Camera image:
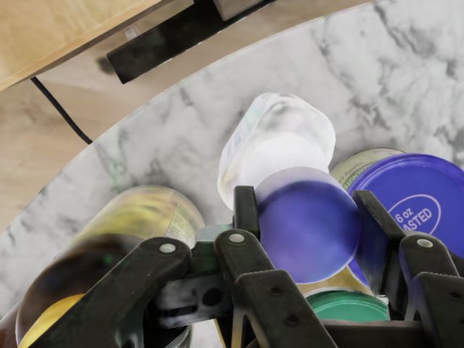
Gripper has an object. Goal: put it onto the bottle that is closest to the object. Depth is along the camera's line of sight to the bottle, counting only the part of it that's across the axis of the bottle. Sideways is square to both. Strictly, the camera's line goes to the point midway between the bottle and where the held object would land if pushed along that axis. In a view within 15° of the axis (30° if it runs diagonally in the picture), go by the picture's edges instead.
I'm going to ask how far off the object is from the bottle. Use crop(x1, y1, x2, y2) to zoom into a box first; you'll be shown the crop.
crop(160, 70, 420, 330)
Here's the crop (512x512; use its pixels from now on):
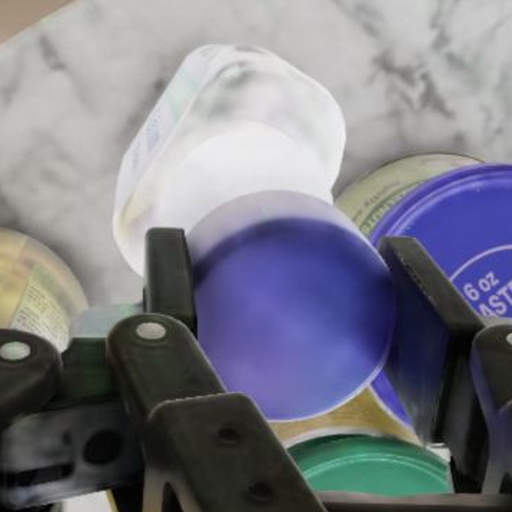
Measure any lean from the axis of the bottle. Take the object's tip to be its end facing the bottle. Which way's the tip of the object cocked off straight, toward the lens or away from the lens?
Toward
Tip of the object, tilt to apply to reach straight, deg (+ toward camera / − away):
-7°
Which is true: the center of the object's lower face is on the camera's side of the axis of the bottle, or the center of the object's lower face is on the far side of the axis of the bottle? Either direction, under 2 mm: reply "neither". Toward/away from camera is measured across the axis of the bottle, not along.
far side
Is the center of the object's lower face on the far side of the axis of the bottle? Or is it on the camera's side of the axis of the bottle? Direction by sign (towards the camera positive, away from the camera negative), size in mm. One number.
-10
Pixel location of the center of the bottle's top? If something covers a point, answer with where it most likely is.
(247, 215)
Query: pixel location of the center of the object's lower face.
(270, 286)
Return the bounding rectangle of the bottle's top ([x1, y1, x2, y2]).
[160, 129, 334, 298]
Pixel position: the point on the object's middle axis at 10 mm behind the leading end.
(280, 308)
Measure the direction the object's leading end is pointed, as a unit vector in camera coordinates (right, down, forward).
[-0.05, -0.31, 0.95]
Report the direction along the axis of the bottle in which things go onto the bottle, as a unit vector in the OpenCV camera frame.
[0.00, -0.21, 0.98]
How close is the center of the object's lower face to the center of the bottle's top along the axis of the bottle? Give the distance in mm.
Unclear from nearly end-on: about 2 to 22 mm. A side view would settle it.
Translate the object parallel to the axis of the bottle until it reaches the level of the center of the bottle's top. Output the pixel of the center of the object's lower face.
(258, 261)
